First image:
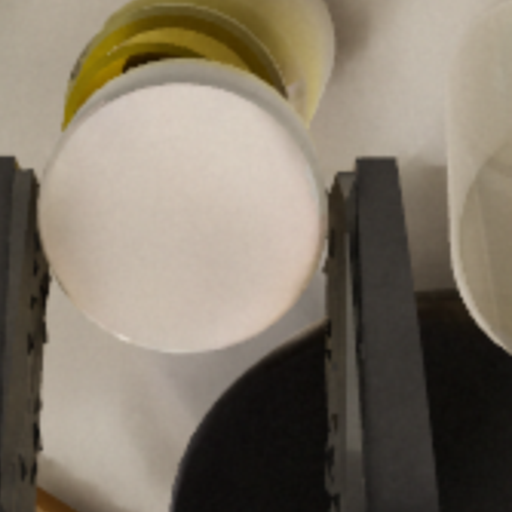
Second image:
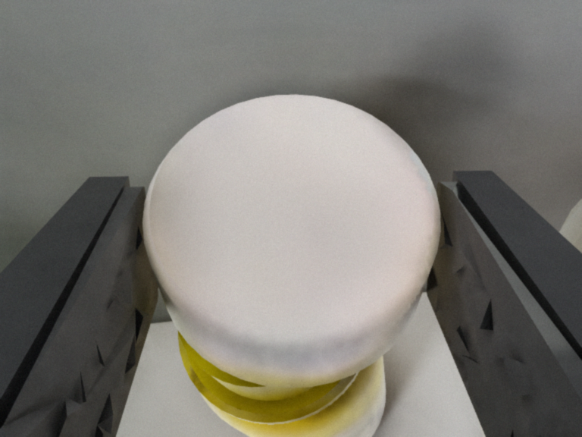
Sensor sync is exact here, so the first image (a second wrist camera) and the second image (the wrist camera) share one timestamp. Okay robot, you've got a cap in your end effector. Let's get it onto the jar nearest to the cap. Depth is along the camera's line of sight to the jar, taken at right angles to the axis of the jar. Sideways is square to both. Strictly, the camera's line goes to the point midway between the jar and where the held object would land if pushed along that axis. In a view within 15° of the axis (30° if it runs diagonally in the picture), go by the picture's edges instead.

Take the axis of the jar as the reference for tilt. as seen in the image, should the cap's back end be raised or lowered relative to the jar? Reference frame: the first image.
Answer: it should be lowered.
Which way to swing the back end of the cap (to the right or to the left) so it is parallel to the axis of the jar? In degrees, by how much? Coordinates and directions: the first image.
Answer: Left, 9°
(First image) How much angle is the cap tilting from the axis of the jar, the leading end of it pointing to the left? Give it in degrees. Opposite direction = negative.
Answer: 9
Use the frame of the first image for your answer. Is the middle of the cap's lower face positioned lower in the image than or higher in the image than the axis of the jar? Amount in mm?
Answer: Lower, 2 mm
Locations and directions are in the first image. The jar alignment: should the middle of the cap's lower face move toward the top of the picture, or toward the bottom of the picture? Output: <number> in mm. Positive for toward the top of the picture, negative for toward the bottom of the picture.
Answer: 2
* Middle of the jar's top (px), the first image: (157, 139)
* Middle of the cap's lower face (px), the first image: (187, 191)
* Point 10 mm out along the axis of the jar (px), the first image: (138, 160)
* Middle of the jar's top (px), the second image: (258, 298)
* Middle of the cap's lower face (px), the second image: (291, 262)
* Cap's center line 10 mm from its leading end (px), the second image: (291, 219)
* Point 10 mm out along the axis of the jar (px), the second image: (243, 273)
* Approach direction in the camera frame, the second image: [0.16, 0.45, 0.88]
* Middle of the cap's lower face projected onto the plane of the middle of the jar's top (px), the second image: (308, 305)
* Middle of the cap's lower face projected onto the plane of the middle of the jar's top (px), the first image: (213, 154)
